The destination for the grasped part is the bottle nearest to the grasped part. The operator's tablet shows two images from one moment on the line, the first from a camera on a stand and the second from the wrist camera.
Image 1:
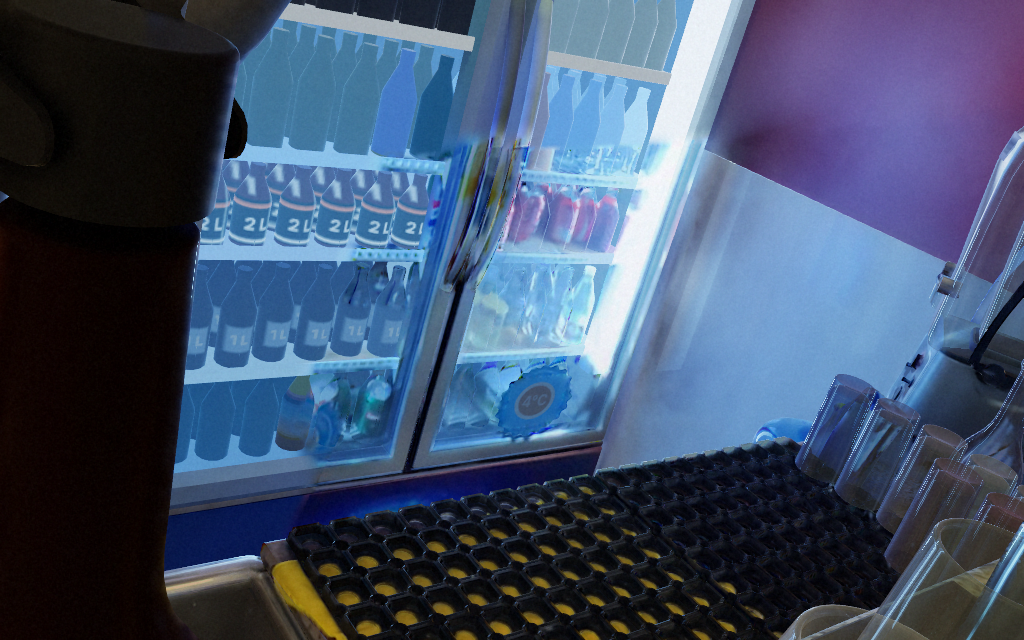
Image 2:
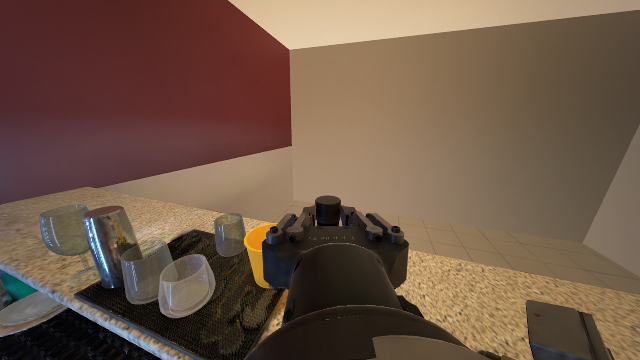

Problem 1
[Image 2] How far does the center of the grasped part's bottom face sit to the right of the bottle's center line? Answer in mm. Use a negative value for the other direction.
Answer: -0.4
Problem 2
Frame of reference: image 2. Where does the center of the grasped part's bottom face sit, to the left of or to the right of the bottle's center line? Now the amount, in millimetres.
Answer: left, 0.4 mm
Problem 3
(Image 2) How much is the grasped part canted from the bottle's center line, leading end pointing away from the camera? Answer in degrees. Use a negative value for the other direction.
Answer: -1.1
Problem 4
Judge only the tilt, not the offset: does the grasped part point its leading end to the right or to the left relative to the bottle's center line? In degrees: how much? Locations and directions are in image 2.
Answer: right, 1.1°
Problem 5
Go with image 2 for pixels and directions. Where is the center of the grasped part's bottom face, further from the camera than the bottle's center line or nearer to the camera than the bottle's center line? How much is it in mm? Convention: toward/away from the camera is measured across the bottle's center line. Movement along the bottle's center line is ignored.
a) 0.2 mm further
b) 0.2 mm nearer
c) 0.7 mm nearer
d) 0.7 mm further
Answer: c
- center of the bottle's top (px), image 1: (103, 217)
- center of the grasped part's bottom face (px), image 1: (105, 185)
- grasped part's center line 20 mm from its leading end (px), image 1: (122, 50)
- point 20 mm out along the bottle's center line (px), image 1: (115, 84)
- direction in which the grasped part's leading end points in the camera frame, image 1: [-0.28, 0.89, 0.37]
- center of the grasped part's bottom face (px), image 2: (327, 217)
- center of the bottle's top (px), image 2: (327, 221)
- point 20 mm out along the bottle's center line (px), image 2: (328, 206)
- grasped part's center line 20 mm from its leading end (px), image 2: (327, 202)
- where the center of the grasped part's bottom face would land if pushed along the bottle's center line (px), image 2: (327, 221)
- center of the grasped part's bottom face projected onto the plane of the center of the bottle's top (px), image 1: (103, 215)
